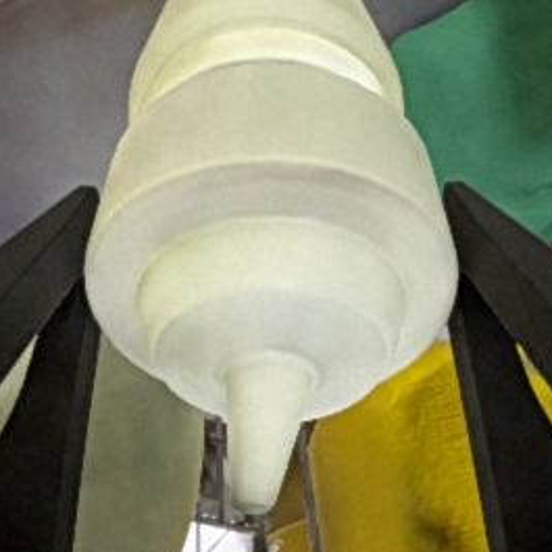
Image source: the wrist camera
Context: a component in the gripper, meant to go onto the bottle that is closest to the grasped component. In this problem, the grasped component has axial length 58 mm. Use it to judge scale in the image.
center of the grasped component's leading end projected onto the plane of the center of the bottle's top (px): (270, 190)
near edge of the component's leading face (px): (266, 61)
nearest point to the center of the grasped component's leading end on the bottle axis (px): (268, 202)
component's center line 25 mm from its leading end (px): (271, 314)
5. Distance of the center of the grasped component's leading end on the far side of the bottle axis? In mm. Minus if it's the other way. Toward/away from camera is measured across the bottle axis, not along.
0.1
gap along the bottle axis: 4.4 mm
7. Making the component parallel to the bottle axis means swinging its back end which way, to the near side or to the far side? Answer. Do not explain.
near side
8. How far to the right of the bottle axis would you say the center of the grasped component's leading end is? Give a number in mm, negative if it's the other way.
0.5
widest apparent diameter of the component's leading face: 322 px
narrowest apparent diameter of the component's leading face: 245 px
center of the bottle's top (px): (268, 189)
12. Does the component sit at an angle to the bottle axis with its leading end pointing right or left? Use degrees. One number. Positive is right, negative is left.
1.5
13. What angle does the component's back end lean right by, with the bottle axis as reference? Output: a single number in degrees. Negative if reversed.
-1.5
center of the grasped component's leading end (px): (271, 203)
